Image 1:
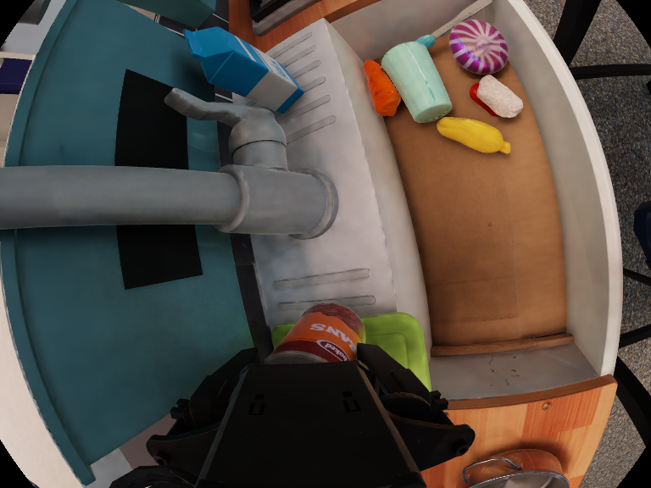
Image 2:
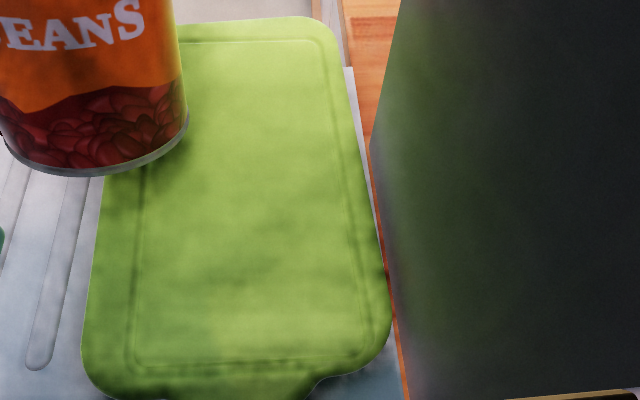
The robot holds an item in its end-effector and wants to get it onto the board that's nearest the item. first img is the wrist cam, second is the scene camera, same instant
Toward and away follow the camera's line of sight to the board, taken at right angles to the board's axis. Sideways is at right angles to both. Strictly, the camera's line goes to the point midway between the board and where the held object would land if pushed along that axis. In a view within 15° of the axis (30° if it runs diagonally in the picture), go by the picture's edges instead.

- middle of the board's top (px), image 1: (335, 371)
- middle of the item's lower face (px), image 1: (331, 334)
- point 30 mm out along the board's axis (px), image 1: (313, 393)
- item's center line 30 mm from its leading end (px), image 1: (319, 359)
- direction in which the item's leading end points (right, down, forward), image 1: [0.23, -0.13, 0.96]
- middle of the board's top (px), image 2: (236, 167)
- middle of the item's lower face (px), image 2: (103, 121)
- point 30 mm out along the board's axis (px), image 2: (216, 93)
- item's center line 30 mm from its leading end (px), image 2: (67, 6)
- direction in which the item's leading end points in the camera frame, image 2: [-0.11, 0.69, 0.71]
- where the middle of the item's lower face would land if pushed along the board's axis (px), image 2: (118, 145)
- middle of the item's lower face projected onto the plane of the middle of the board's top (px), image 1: (339, 328)
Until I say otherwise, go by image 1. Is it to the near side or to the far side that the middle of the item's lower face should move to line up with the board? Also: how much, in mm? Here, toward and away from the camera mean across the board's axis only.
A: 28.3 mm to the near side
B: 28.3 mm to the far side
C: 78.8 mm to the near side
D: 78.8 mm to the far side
B
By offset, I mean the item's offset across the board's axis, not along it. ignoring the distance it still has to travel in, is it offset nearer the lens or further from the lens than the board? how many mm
nearer the lens, 28.3 mm
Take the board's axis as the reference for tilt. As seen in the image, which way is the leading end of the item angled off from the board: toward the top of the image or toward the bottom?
top
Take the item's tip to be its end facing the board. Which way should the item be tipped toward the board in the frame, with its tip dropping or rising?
dropping
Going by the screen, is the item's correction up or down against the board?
The correction is down on the screen.
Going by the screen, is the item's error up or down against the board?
The error is up on the screen.
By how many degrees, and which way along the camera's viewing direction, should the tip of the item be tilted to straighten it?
9° toward the camera
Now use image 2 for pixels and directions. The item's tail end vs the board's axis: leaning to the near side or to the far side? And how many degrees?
far side, 11°
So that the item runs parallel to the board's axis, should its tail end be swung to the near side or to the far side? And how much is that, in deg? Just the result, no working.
near side, 11°
